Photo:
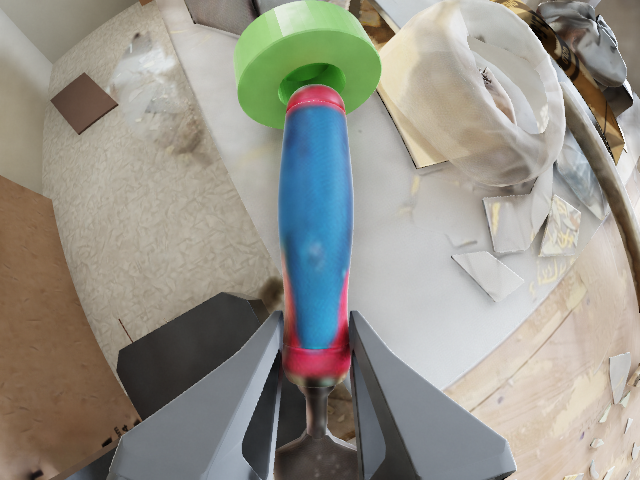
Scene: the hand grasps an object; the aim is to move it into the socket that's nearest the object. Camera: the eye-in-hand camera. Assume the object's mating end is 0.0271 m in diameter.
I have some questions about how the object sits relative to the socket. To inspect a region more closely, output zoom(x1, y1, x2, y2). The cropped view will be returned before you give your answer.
zoom(150, 20, 490, 360)
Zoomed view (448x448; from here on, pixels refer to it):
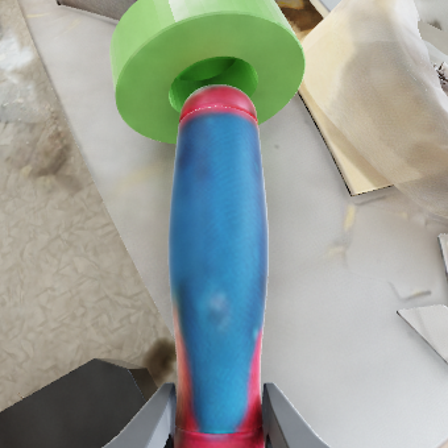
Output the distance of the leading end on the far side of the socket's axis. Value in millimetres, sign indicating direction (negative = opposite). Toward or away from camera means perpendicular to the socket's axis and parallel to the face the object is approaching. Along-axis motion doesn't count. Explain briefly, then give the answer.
Leading end at (218, 101), socket at (214, 89)
Gap along the axis ≈ 6.1 mm
Pushed straight in, it lands at (214, 89)
Its miss has a component of 0.2 px toward the camera
Scale that way ≈ 1.79 px/mm
Offset = 0.2 / 1.79 = 0.1 mm
Final answer: -0.1
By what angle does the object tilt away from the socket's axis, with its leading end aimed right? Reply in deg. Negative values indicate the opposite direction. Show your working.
Leading end at (218, 101)
50 mm back along its center line: (218, 238)
If it were straight, that would be at (260, 230)
The difference has a component of 42.4 px left
At about 3.41 px/mm, that's 42.4 / 3.41 = 12.4 mm
Its back end leans asin(12.4 / 50) = 14° that way, so its leading end points right
Final answer: 14
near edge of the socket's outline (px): (203, 59)
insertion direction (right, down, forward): [-0.25, -0.95, 0.19]
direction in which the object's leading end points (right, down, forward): [-0.01, -0.99, 0.15]
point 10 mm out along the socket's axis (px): (221, 109)
